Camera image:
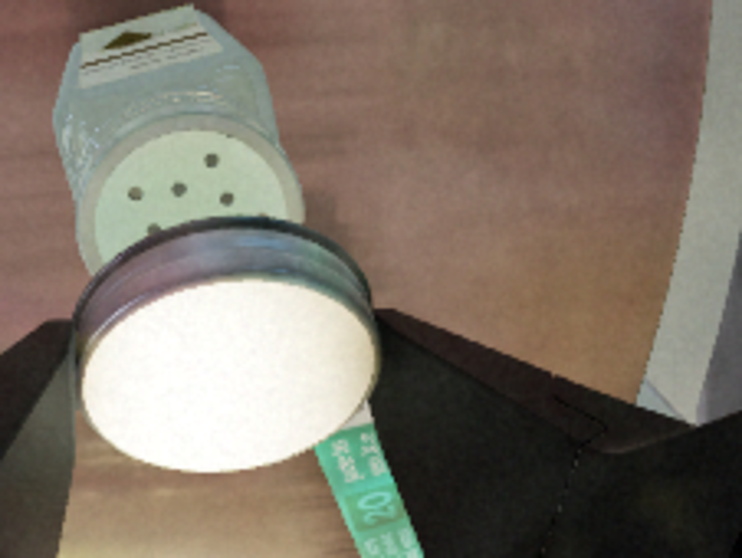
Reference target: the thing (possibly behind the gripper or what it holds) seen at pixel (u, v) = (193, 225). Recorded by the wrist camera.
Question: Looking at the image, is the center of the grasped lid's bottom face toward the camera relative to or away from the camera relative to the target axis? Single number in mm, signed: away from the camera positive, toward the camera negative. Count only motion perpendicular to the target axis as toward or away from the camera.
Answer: 8
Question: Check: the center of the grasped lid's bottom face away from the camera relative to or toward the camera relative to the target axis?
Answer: Away
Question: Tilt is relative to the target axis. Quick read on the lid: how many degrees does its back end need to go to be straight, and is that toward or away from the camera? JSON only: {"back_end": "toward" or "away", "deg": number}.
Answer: {"back_end": "toward", "deg": 14}
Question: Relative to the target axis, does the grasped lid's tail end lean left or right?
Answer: Left
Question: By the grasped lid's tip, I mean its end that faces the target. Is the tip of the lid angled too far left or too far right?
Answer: Too far right
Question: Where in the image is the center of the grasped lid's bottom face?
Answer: (223, 334)
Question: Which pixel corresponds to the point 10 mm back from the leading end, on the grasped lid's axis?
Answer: (229, 386)
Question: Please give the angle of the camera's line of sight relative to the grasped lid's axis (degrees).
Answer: 47 degrees
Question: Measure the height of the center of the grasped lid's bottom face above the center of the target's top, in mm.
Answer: 22 mm
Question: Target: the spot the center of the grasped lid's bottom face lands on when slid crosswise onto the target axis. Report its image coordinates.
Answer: (209, 286)
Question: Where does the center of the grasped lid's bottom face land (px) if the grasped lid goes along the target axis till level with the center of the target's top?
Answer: (205, 268)
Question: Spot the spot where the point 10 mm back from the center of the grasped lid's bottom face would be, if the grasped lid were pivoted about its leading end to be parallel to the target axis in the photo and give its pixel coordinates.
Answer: (232, 372)
